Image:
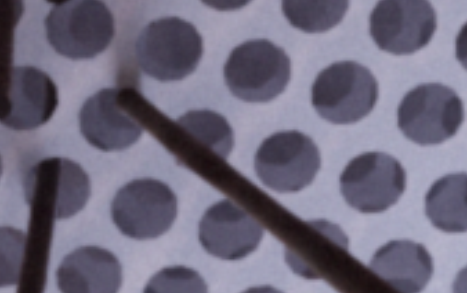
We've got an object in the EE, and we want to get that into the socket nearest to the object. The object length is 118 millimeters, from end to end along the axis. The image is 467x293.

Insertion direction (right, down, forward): [-0.08, -0.28, 0.96]
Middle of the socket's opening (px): (112, 119)
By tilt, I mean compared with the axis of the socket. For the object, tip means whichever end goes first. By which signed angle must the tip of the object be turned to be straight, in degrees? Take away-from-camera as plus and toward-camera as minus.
-6°
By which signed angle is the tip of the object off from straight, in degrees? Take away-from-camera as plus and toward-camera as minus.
+6°
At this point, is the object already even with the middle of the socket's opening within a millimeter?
Yes
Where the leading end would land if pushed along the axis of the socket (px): (127, 98)
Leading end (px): (128, 100)
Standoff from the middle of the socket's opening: 0.9 mm
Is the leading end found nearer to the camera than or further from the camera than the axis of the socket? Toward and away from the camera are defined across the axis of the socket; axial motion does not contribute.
Nearer
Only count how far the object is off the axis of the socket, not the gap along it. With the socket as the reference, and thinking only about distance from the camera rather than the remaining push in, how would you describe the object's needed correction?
Further from the camera
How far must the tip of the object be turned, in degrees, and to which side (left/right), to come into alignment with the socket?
12 degrees, right
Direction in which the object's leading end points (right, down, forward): [-0.26, -0.15, 0.95]
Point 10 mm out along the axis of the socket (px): (116, 148)
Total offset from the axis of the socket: 3.2 mm
